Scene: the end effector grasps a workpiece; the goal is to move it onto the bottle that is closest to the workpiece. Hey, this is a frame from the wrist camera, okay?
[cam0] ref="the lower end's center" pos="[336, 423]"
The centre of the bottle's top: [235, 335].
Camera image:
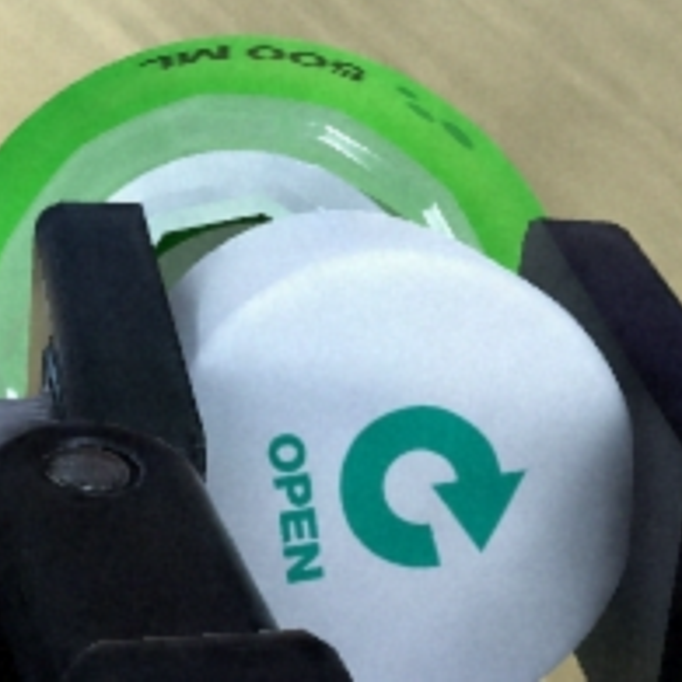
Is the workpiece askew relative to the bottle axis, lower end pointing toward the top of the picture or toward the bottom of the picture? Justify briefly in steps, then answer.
Lower end at [336, 423]
20 mm back along its center line: [400, 486]
If it were straight, that would be at [342, 420]
The difference has a component of 65.7 px toward the bottom of the picture
At about 16.76 px/mm, that's 65.7 / 16.76 = 3.9 mm
Its back end leans asin(3.9 / 20) = 11° that way, so its lower end points toward the top of the picture
=> Up
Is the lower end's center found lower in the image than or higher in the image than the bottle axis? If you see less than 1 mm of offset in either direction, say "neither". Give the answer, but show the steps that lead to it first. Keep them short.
Lower end at [336, 423], bottle at [235, 335]
Gap along the axis ≈ 13.6 mm
Pushed straight on, it lands at [333, 425]
Its miss has a component of 90.6 px toward the bottom of the picture
Scale that way ≈ 13.46 px/mm
Offset = 90.6 / 13.46 = 6.7 mm
=> Lower
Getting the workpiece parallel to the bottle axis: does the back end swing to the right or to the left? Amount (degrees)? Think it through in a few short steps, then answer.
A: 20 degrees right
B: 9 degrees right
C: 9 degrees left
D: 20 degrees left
Lower end at [336, 423]
20 mm back along its center line: [400, 486]
If it were straight, that would be at [342, 420]
The difference has a component of 56.2 px to the right
At about 16.88 px/mm, that's 56.2 / 16.88 = 3.3 mm
Its back end leans asin(3.3 / 20) = 9° that way, so its lower end points to the left
=> C
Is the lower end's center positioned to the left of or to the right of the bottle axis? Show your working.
Lower end at [336, 423], bottle at [235, 335]
Gap along the axis ≈ 13.6 mm
Pushed straight on, it lands at [333, 425]
Its miss has a component of 95.2 px to the right
Scale that way ≈ 13.54 px/mm
Offset = 95.2 / 13.54 = 7.0 mm
=> Right
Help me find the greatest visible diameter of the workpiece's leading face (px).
433 px
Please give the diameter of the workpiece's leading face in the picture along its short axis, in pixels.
424 px
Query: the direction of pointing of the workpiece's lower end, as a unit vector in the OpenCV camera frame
[0.01, -0.03, 1.00]
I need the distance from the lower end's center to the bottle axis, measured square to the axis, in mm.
9.7 mm
